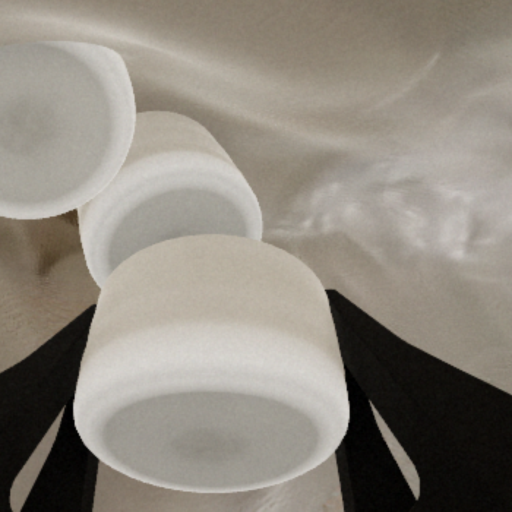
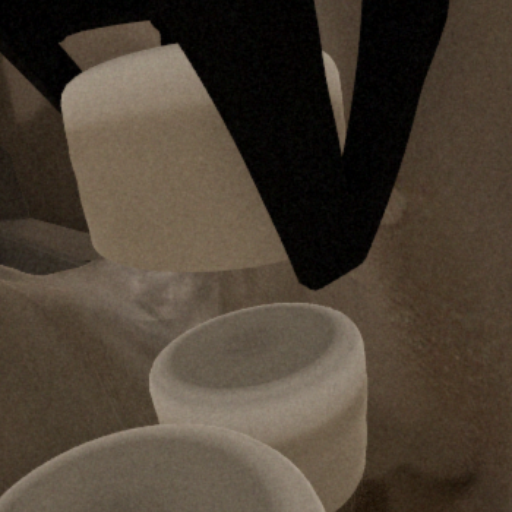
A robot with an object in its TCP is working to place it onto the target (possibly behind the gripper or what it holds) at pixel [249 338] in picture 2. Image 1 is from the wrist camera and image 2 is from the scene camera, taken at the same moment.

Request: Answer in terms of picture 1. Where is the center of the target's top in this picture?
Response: (181, 251)
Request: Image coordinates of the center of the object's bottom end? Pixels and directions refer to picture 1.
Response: (213, 326)
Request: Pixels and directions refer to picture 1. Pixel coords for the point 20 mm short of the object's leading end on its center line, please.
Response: (211, 398)
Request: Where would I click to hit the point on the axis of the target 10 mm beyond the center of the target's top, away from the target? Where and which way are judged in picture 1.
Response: (191, 273)
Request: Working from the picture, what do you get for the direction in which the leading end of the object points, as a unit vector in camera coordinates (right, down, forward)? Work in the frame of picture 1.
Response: [0.03, -0.47, 0.88]
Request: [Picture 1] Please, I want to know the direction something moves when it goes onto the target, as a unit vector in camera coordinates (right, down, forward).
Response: [-0.30, -0.44, 0.85]
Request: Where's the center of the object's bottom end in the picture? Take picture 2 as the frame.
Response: (216, 212)
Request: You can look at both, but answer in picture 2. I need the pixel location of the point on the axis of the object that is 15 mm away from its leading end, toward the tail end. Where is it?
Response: (207, 143)
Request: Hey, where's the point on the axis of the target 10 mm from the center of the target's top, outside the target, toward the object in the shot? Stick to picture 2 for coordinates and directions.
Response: (240, 299)
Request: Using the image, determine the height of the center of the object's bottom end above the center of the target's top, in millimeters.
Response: 30.1
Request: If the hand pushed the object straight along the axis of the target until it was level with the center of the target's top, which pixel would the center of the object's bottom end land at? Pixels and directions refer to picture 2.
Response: (249, 340)
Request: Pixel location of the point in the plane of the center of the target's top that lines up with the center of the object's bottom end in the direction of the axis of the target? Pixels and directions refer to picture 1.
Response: (179, 250)
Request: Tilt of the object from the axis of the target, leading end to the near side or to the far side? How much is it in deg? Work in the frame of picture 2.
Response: 17° to the far side
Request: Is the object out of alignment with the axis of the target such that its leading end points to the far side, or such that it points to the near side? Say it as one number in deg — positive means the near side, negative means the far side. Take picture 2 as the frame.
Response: -17
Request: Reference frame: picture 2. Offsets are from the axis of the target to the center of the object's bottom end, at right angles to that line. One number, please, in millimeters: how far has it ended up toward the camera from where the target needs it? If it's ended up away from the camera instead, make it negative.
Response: +0.8 mm
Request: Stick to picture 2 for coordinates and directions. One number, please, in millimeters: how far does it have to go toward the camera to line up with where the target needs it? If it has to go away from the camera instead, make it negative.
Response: -0.8 mm
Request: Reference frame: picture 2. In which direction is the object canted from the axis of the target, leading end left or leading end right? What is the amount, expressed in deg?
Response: 9° left
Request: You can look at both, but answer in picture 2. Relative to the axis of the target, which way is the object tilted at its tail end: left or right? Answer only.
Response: right
